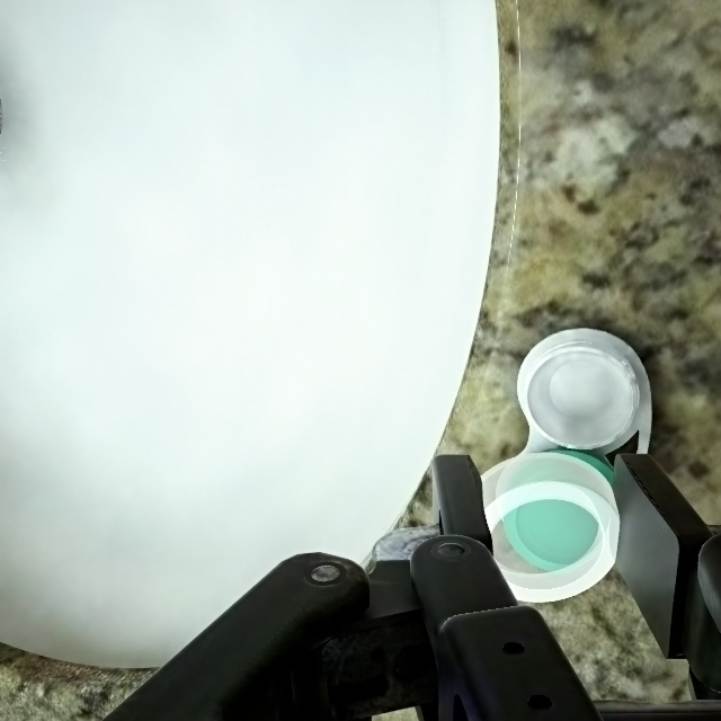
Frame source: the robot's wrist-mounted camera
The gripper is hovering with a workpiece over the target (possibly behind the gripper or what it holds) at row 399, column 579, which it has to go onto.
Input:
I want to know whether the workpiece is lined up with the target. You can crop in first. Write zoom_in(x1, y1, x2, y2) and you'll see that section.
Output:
zoom_in(351, 270, 721, 640)
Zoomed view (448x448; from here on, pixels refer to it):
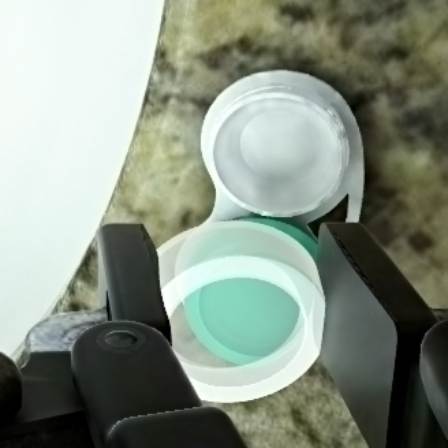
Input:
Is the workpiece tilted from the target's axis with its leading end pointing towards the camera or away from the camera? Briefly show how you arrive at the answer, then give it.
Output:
Leading end at [225, 299]
10 mm back along its center line: [236, 338]
If it were straight, that would be at [218, 331]
The difference has a component of 4.5 px away from the camera
At about 5.37 px/mm, that's 4.5 / 5.37 = 0.8 mm
Its rear end leans asin(0.8 / 10) = 5° that way, so its leading end points towards the camera
So: towards
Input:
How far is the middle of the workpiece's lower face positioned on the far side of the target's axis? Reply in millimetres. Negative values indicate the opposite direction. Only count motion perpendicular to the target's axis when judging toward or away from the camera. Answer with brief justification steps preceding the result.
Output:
Leading end at [225, 299], target at [276, 156]
Gap along the axis ≈ 42.3 mm
Pushed straight on, it lands at [248, 194]
Its miss has a component of 42.7 px away from the camera
Scale that way ≈ 4.54 px/mm
Offset = 42.7 / 4.54 = 9.4 mm
So: 9.4
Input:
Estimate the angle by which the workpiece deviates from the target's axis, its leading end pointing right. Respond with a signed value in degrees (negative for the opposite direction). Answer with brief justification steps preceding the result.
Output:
Leading end at [225, 299]
10 mm back along its center line: [236, 338]
If it were straight, that would be at [218, 331]
The difference has a component of 18.8 px right
At about 6.49 px/mm, that's 18.8 / 6.49 = 2.9 mm
Its rear end leans asin(2.9 / 10) = 17° that way, so its leading end points left
So: -17
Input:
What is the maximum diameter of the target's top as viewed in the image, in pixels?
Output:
140 px
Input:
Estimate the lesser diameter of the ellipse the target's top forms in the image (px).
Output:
124 px
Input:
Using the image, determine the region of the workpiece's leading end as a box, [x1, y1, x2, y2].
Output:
[130, 220, 321, 372]
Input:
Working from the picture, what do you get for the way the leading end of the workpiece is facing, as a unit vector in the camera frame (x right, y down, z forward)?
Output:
[0.01, -0.46, 0.89]
